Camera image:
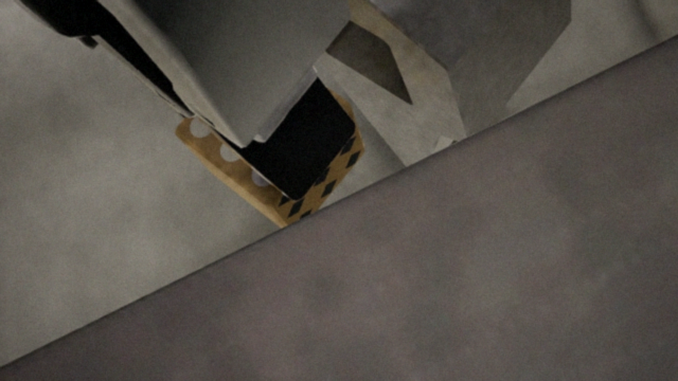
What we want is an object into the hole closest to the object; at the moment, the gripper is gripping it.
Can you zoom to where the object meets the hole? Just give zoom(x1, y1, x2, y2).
zoom(220, 0, 560, 340)
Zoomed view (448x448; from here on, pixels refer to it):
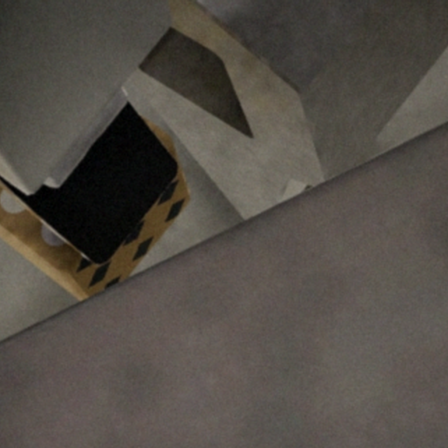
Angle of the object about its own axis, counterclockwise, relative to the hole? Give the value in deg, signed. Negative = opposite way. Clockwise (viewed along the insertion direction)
-8
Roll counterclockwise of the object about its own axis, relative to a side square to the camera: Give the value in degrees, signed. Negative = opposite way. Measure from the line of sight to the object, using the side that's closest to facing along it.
23
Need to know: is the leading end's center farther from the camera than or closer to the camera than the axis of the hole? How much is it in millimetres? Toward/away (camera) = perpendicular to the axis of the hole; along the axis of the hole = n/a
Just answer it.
Closer, 3 mm
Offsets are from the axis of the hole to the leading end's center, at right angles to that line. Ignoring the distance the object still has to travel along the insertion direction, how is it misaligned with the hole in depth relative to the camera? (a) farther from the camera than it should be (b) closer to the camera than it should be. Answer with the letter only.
b
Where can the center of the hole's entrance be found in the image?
(174, 62)
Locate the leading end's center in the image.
(124, 125)
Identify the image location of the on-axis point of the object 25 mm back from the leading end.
(35, 230)
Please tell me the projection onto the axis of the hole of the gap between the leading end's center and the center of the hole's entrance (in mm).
16 mm
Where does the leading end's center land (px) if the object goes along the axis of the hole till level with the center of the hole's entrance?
(178, 60)
